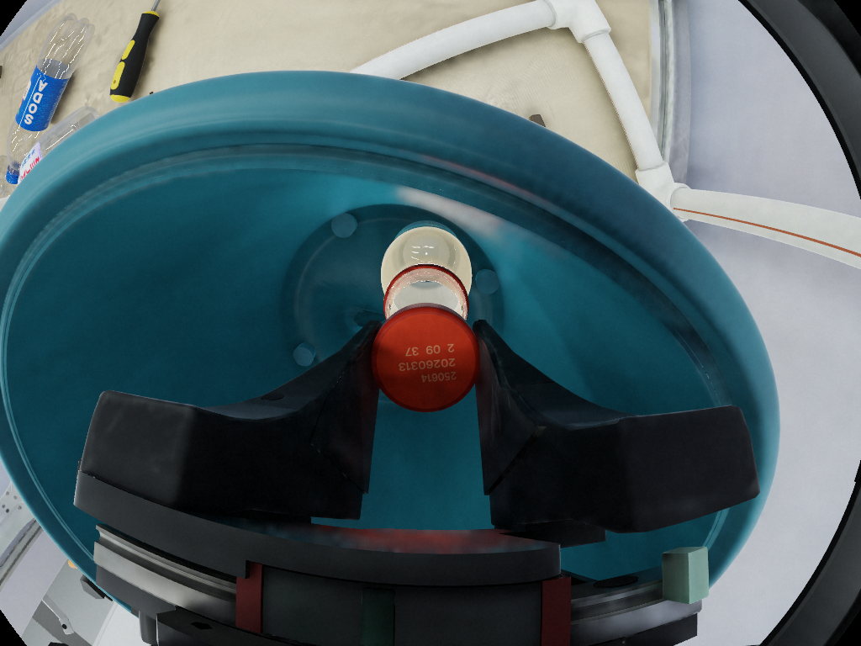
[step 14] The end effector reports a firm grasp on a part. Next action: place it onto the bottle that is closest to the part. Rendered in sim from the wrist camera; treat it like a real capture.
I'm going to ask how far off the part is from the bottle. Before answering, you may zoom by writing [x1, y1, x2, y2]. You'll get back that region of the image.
[320, 210, 520, 410]
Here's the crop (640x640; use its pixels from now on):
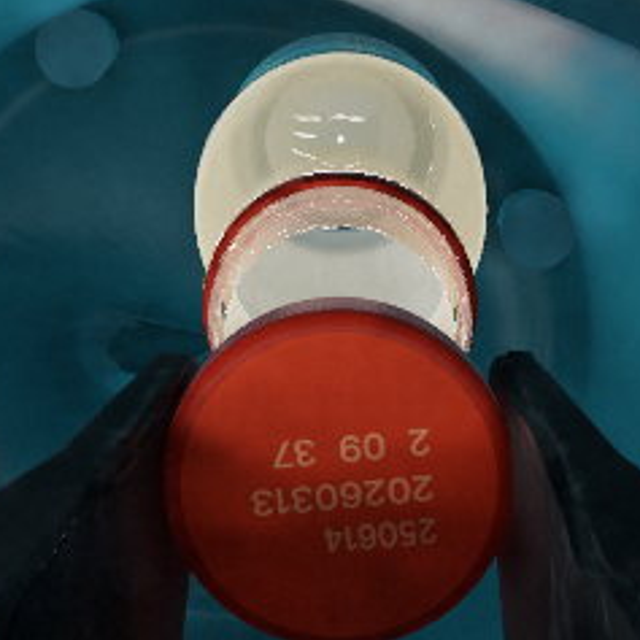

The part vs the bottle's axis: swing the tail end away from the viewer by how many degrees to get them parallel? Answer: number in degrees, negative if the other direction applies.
12

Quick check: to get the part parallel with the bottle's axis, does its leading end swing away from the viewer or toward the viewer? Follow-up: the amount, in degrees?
toward, 12°

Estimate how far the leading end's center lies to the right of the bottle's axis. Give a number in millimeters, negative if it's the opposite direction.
0

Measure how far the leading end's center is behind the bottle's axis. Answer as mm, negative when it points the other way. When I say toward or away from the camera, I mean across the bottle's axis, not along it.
6

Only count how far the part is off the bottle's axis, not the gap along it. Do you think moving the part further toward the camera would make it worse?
No
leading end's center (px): (338, 462)
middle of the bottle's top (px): (339, 338)
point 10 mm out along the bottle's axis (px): (339, 365)
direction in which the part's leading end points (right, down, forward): [-0.02, -0.17, 0.99]
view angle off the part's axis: 15°
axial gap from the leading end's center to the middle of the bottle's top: 26 mm
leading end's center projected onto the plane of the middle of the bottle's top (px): (339, 379)
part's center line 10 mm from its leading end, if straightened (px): (338, 503)
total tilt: 12°
